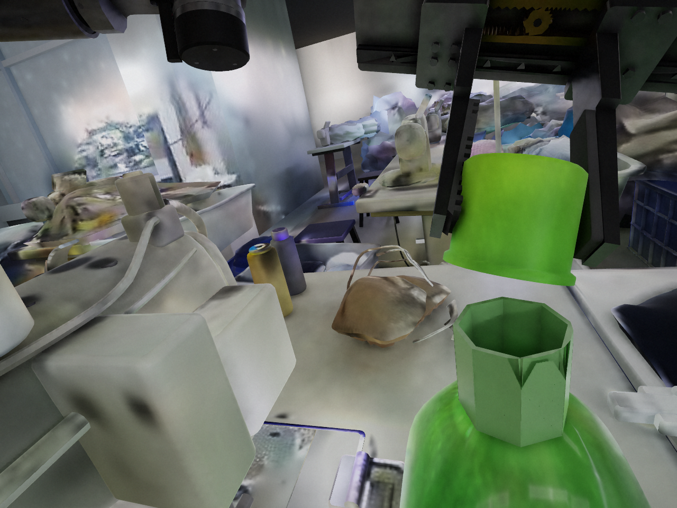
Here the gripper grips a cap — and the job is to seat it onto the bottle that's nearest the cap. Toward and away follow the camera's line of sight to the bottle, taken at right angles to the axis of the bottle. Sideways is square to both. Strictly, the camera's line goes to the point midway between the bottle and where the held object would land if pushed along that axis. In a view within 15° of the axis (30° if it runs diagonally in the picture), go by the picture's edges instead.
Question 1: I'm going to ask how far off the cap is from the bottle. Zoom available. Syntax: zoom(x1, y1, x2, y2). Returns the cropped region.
zoom(327, 70, 677, 420)
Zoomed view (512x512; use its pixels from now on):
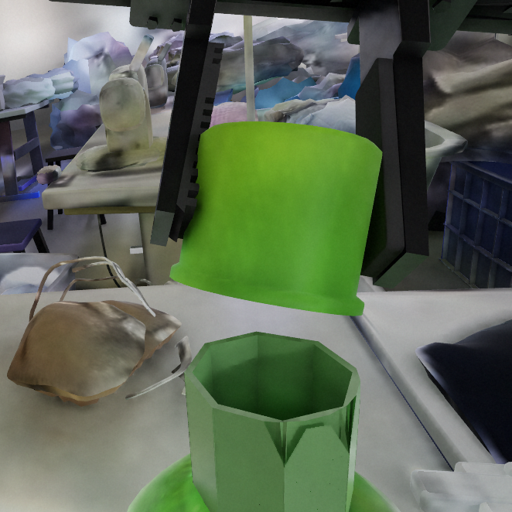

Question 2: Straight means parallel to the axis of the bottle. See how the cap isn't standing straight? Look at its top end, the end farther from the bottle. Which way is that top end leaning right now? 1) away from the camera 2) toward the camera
1

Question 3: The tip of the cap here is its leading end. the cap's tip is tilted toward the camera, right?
yes

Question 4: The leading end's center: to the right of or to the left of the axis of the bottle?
left

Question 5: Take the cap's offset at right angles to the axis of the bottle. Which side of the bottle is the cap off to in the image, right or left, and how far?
Left, 2 mm

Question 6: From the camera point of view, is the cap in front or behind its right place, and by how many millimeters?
Behind, 15 mm

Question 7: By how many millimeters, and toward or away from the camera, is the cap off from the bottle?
15 mm away from the camera.

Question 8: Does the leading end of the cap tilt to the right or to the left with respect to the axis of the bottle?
left

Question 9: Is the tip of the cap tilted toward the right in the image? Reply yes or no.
no
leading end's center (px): (258, 295)
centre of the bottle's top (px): (268, 372)
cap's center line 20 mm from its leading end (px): (281, 202)
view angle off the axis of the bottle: 55.9 degrees
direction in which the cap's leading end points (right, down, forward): [-0.18, 0.97, 0.13]
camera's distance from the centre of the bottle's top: 11.0 cm
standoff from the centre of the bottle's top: 9 mm
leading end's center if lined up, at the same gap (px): (267, 330)
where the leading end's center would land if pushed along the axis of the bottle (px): (258, 333)
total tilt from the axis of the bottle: 25.2 degrees
